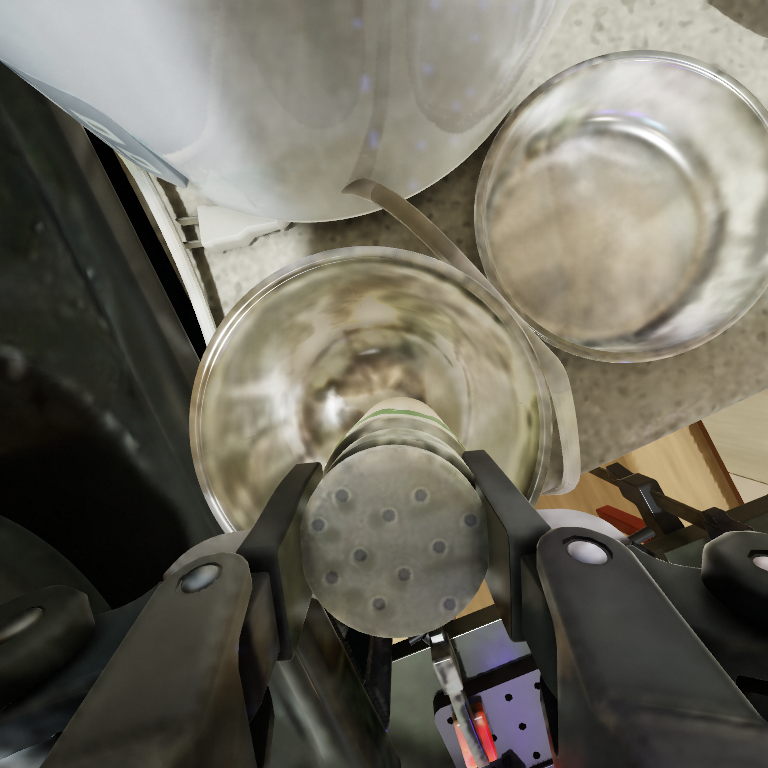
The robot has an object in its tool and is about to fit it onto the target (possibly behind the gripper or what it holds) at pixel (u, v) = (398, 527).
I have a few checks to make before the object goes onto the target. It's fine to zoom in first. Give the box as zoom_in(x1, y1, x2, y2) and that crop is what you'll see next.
zoom_in(250, 350, 570, 670)
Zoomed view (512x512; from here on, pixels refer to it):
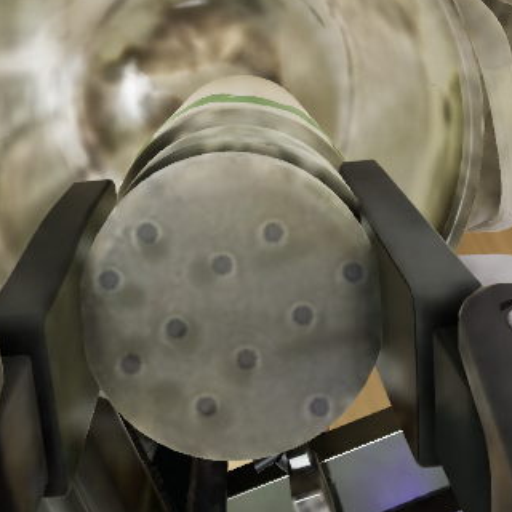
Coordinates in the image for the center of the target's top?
(237,284)
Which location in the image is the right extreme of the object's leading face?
(375,298)
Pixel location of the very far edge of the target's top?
(232,427)
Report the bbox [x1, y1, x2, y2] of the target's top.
[94, 139, 386, 426]
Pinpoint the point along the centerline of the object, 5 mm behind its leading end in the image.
(232,313)
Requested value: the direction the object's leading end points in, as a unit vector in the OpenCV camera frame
[0.00, -0.03, 1.00]
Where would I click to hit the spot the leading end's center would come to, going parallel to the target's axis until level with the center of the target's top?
(231,283)
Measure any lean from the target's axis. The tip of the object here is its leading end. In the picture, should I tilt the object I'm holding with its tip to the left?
No
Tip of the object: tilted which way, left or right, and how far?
3° to the left
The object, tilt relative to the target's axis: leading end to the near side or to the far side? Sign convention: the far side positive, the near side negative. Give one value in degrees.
0
